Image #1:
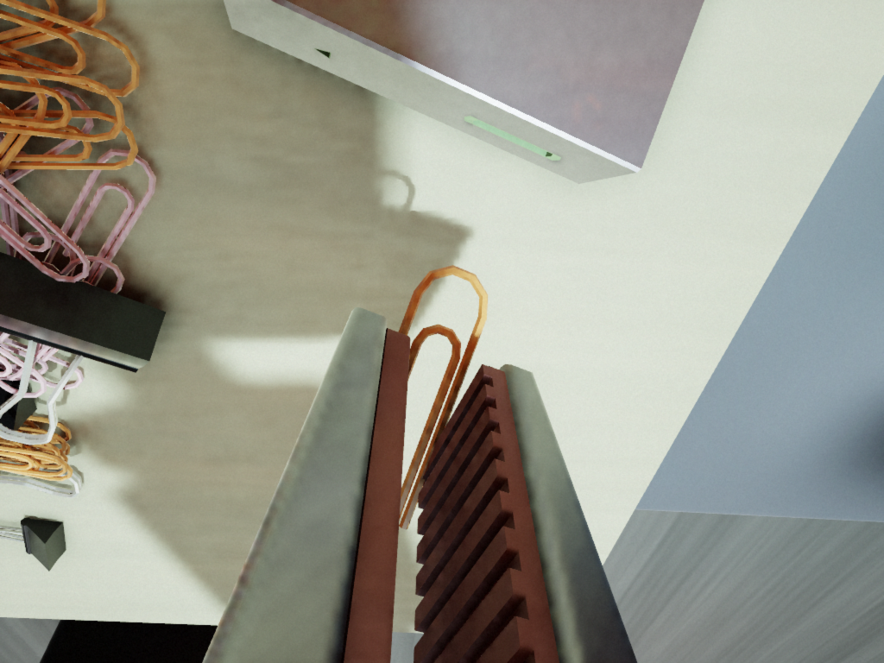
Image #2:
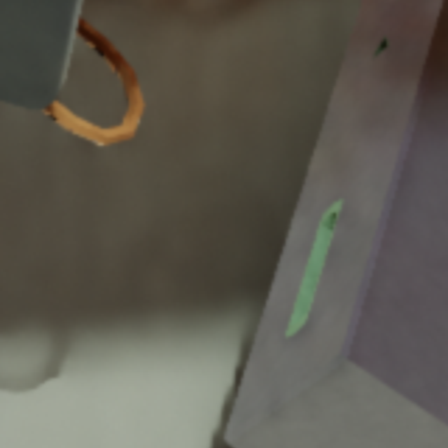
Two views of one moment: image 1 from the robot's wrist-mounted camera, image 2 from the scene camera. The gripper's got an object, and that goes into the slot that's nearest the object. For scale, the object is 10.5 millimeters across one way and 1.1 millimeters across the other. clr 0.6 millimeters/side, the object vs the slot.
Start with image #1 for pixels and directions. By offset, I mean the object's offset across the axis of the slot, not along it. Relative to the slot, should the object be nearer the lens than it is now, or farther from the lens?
Farther
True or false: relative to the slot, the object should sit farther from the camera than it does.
True
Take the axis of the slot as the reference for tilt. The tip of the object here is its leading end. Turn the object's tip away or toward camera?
toward
